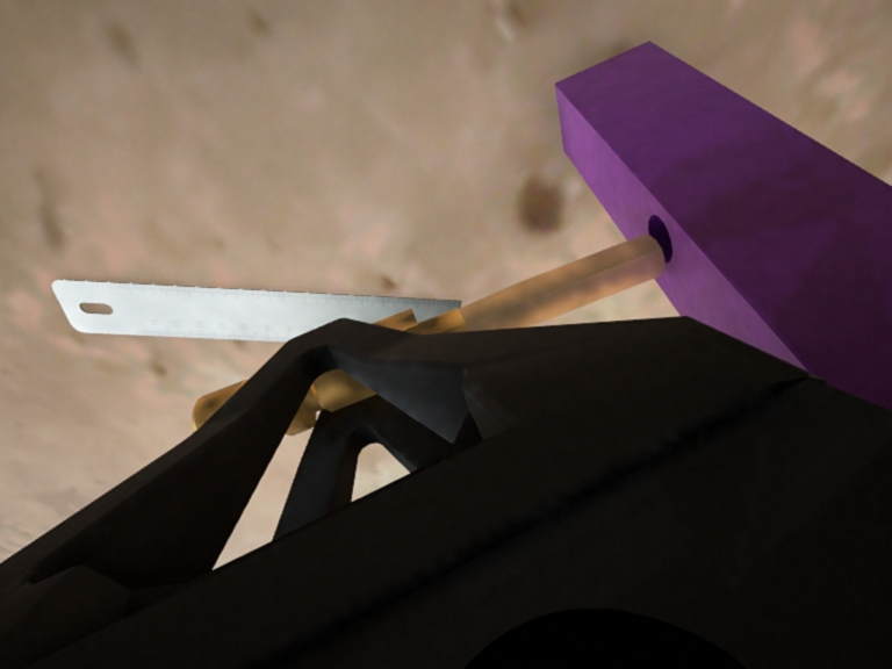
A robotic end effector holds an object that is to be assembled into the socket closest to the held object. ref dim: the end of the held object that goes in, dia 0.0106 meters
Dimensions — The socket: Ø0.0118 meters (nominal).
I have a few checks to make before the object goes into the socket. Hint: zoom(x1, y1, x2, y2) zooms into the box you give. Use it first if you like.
zoom(480, 150, 730, 400)
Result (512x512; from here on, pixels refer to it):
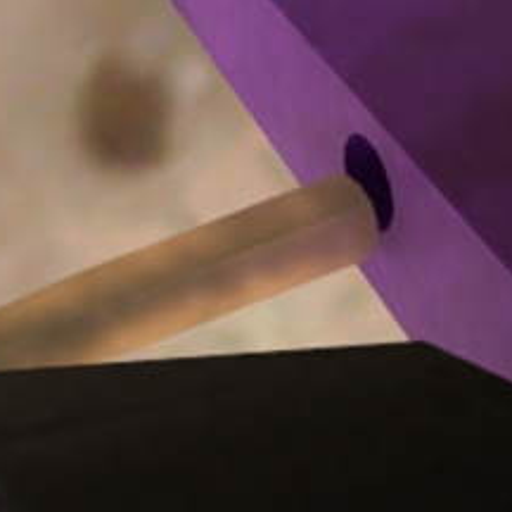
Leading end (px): (345, 218)
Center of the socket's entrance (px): (367, 183)
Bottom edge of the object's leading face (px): (361, 261)
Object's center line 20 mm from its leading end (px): (189, 278)
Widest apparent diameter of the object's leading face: 92 px
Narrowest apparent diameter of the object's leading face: 56 px
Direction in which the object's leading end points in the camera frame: [0.93, -0.36, 0.06]
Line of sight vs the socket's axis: 70°
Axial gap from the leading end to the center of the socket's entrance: 3.4 mm
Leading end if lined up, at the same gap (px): (337, 194)
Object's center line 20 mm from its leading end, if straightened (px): (176, 277)
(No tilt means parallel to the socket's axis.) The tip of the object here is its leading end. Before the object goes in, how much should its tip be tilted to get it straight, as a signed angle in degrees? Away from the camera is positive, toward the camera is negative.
-15°
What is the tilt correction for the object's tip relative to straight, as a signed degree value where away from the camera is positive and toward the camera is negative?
-15°
